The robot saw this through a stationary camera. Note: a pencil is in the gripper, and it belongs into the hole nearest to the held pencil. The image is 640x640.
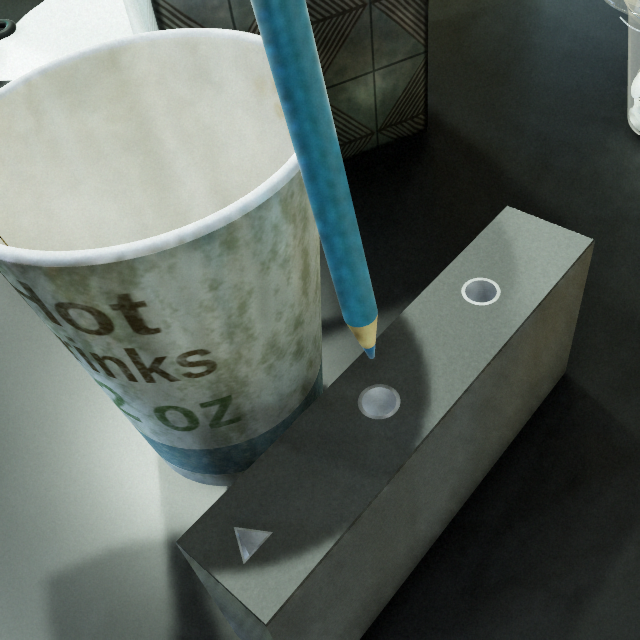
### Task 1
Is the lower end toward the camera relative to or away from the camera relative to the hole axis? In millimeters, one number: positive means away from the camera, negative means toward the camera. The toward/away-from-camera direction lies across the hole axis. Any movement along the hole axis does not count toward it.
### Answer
0

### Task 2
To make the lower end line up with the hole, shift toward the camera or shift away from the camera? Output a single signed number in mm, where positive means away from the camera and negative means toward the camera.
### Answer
0

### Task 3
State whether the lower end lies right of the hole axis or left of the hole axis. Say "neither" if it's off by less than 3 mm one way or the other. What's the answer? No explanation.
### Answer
neither
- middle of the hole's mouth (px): (379, 401)
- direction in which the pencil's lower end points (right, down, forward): [0.21, 0.64, 0.74]
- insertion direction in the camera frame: [0.12, 0.66, 0.74]
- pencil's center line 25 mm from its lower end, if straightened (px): (362, 276)
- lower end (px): (371, 357)

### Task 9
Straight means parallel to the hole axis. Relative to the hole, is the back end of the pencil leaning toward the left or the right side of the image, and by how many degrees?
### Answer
Toward the left side, 5 degrees

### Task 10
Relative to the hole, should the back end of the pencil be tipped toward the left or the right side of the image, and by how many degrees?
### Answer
Toward the right side, 5 degrees
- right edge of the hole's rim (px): (396, 399)
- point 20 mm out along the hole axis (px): (373, 347)
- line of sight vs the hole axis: 35°
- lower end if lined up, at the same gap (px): (374, 359)
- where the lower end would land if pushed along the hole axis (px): (376, 399)
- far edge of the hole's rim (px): (377, 387)
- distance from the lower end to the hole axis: 1 mm
